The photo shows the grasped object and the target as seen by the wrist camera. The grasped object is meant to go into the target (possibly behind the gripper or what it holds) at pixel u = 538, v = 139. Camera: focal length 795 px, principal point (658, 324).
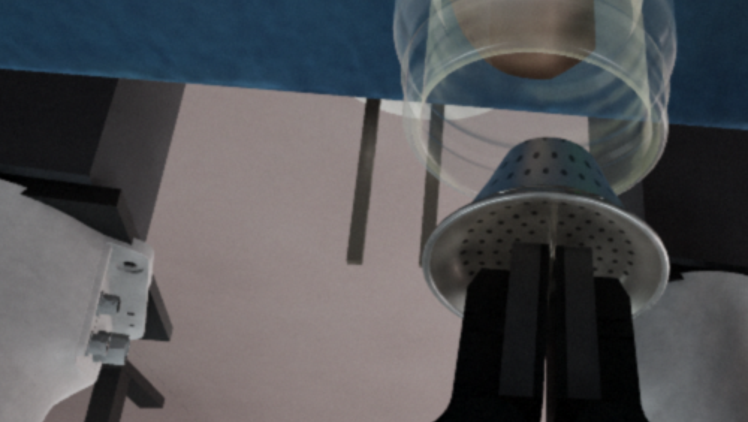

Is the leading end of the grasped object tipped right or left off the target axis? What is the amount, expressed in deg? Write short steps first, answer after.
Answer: Leading end at (550, 172)
10 mm back along its center line: (549, 208)
If it were straight, that would be at (550, 212)
The difference has a component of 1.1 px left
At about 4.97 px/mm, that's 1.1 / 4.97 = 0.2 mm
Its tail end leans asin(0.2 / 10) = 1° that way, so its leading end points right
So: right, 1 degree

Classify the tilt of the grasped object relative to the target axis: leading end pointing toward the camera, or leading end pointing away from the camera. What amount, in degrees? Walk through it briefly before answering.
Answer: Leading end at (550, 172)
10 mm back along its center line: (549, 208)
If it were straight, that would be at (550, 212)
The difference has a component of 3.4 px toward the camera
At about 2.8 px/mm, that's 3.4 / 2.8 = 1.2 mm
Its tail end leans asin(1.2 / 10) = 7° that way, so its leading end points away from the camera
So: away, 7 degrees
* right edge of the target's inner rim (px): (652, 143)
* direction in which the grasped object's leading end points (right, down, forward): [-0.06, -0.84, 0.54]
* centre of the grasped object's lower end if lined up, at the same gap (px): (538, 171)
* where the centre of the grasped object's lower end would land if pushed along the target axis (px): (550, 140)
